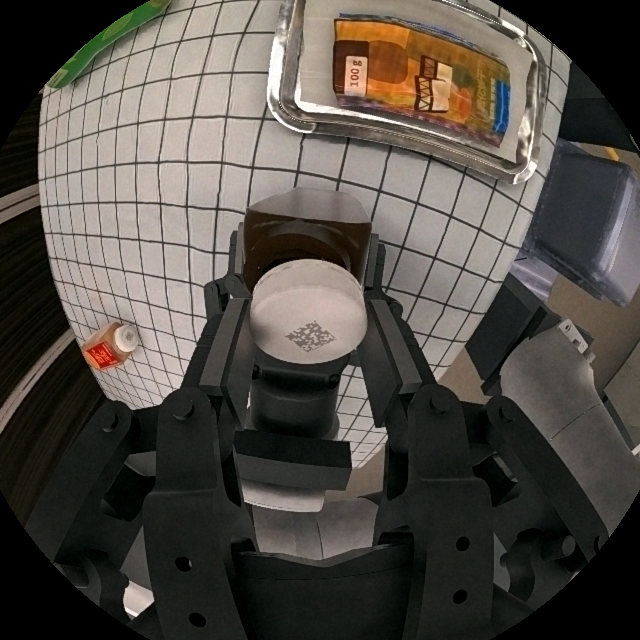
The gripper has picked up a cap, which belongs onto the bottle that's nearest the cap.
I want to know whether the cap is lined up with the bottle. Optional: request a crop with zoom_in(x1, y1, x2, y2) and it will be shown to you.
zoom_in(200, 190, 420, 410)
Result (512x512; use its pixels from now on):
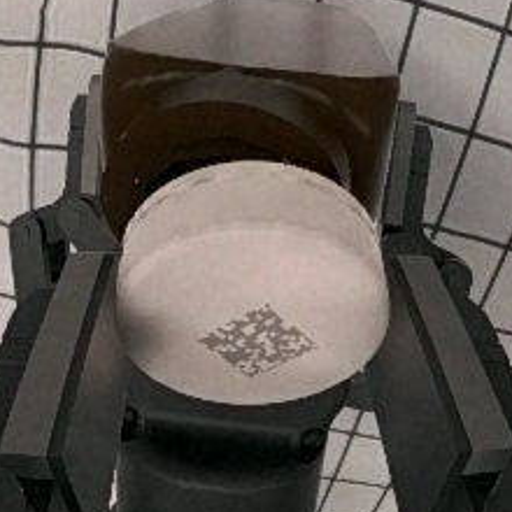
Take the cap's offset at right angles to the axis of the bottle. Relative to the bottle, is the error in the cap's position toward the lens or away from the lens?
Toward the lens
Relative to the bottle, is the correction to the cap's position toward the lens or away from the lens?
Away from the lens
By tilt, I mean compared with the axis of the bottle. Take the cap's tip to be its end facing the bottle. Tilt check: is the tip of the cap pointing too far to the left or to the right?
left
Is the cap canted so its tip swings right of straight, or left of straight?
Left
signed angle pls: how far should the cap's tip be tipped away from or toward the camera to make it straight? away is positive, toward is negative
+12°
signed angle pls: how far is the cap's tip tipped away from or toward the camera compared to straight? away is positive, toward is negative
-12°
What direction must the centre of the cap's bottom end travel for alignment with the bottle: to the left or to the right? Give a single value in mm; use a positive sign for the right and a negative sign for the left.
-6
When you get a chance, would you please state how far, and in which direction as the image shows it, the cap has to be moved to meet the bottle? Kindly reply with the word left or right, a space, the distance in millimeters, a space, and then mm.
left 6 mm
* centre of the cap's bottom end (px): [250, 267]
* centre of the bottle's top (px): [218, 243]
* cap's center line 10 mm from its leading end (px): [251, 318]
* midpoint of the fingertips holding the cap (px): [251, 327]
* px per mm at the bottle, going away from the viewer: 5.3
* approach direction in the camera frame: [0.06, -0.57, 0.82]
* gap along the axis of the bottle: 7 mm
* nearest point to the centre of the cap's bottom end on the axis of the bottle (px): [211, 266]
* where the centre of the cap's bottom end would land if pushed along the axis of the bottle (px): [255, 243]
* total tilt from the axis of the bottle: 15°
